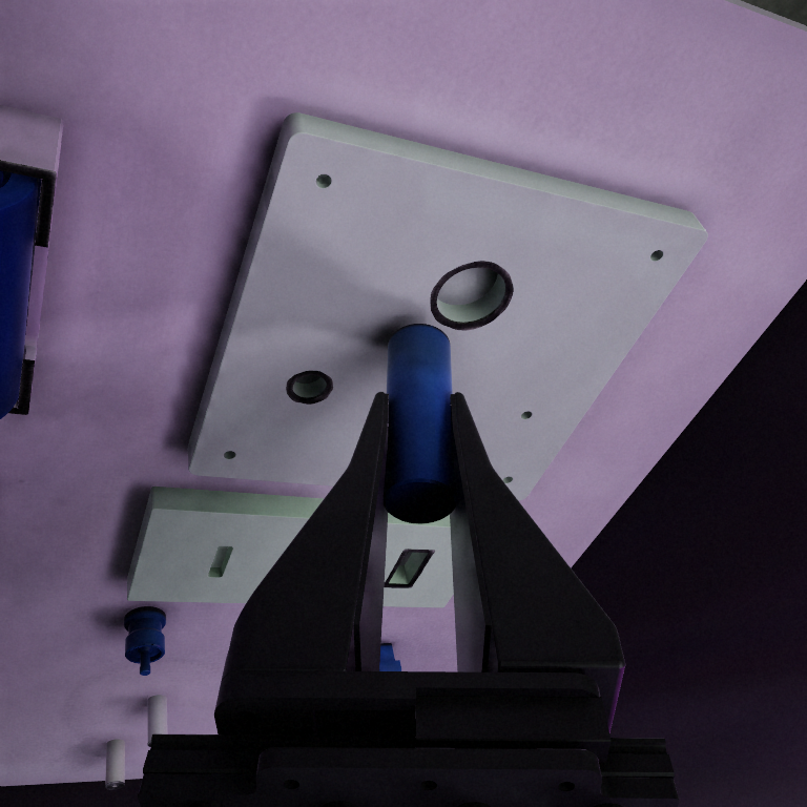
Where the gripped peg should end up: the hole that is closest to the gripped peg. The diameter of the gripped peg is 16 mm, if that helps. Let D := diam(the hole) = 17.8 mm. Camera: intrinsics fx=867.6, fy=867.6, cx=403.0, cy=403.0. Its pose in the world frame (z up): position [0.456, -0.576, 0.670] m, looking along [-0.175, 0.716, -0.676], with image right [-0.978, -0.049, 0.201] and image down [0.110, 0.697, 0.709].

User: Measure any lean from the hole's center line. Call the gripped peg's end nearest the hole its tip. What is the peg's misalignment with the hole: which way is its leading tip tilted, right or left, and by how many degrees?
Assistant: Right, 11.6 degrees
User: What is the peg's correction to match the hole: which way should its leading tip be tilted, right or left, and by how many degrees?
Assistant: Left, 11.6 degrees
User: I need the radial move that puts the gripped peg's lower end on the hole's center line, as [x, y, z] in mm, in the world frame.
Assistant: [-14.3, -9.9, 0.0]
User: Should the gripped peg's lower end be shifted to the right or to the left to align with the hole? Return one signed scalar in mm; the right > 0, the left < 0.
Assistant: 16.8
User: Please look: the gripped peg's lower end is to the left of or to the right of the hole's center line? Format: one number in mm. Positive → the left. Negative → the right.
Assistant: 16.8
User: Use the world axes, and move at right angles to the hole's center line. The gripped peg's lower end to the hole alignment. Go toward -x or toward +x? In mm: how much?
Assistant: -x, 14.3 mm
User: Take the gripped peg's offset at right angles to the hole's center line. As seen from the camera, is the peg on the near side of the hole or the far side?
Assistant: far
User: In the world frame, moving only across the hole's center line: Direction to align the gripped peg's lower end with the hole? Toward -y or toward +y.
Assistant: -y
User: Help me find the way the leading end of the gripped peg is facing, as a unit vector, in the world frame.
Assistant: [-0.21, -0.01, -0.98]
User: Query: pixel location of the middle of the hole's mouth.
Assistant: (471, 296)
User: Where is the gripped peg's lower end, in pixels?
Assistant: (419, 345)
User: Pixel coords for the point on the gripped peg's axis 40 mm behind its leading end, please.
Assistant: (419, 467)
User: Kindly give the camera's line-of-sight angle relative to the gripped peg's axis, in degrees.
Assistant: 42.7 degrees
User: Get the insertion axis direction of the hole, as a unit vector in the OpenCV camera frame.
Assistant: [-0.20, -0.71, 0.68]
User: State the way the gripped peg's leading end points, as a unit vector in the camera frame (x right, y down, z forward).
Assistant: [0.01, -0.73, 0.69]
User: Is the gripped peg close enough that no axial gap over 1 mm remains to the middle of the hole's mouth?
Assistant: no
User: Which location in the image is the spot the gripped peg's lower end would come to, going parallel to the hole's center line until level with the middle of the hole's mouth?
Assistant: (414, 331)
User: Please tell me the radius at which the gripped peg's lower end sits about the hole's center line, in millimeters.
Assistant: 17.4 mm
